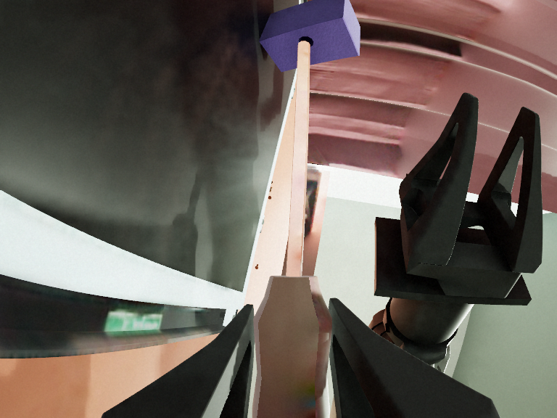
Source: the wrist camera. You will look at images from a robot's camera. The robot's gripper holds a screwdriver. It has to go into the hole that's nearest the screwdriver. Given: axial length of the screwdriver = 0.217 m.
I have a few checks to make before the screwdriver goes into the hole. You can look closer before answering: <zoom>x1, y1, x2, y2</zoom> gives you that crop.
<zoom>250, 10, 350, 110</zoom>
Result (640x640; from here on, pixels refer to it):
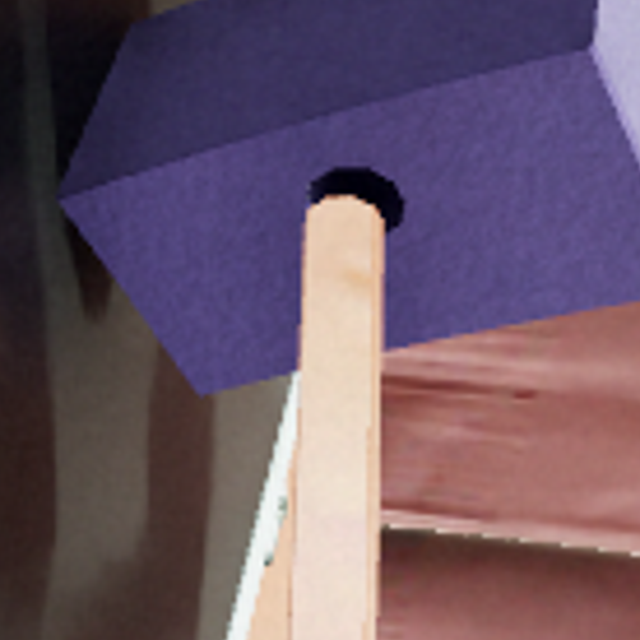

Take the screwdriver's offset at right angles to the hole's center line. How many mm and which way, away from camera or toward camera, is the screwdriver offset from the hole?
3.5 mm toward the camera.

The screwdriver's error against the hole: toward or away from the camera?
Toward

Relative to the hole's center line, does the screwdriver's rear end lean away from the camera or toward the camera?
away

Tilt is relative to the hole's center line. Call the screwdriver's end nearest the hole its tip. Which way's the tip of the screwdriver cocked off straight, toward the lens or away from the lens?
Toward
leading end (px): [343, 221]
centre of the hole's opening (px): [354, 204]
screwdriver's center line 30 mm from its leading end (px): [346, 528]
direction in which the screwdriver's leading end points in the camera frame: [0.04, -0.98, 0.18]
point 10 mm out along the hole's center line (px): [337, 278]
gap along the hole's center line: 7.0 mm
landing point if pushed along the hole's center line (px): [355, 171]
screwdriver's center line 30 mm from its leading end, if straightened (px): [279, 485]
